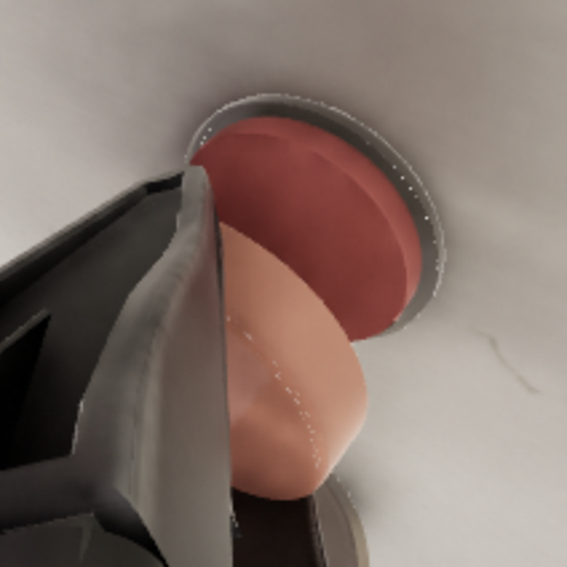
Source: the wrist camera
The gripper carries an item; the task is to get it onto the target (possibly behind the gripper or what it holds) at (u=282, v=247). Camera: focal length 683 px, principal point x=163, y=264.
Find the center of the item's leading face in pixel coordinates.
x=225, y=336

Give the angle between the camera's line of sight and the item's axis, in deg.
60°

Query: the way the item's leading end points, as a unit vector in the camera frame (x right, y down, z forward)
[0.62, -0.60, 0.51]

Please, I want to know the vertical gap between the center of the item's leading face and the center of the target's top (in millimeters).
18.9 mm

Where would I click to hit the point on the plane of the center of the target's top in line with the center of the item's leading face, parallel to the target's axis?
x=280, y=273

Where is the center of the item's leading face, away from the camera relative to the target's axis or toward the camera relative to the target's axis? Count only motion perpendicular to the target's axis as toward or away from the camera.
Away

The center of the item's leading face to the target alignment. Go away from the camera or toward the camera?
Toward
